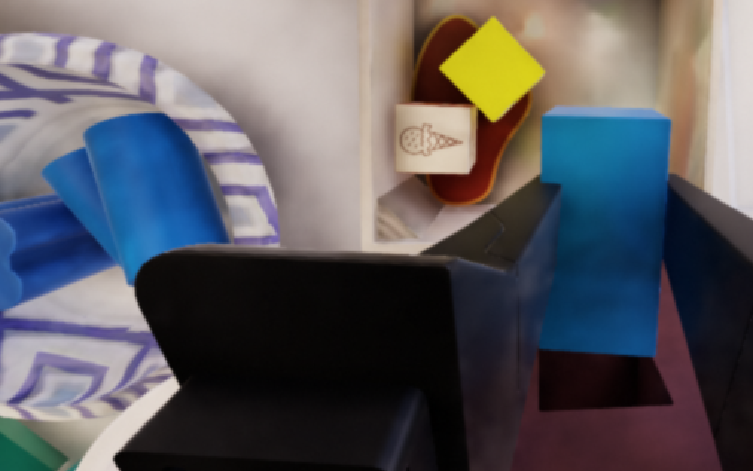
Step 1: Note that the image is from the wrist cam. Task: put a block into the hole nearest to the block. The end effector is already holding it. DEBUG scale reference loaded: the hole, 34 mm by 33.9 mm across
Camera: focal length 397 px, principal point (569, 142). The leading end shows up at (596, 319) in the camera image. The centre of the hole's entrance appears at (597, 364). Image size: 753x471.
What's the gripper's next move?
Swing the block's back end 4° away from the camera, pivoting on its leading end. Roll it 9° counterclockwise, as seen from its back end. Then slide it straight in.
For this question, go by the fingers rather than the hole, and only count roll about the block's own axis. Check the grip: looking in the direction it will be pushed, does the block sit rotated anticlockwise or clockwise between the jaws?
It sits rotated clockwise between the jaws.
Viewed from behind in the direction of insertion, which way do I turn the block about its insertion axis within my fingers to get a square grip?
Anticlockwise
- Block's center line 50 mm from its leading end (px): (603, 145)
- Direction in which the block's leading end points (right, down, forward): [-0.02, 0.99, 0.17]
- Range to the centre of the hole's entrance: 13.2 cm
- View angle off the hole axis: 56°
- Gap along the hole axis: 15 mm
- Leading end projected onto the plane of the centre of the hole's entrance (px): (595, 367)
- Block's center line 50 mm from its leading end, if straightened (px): (600, 143)
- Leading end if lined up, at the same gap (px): (598, 316)
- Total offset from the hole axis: 2 mm
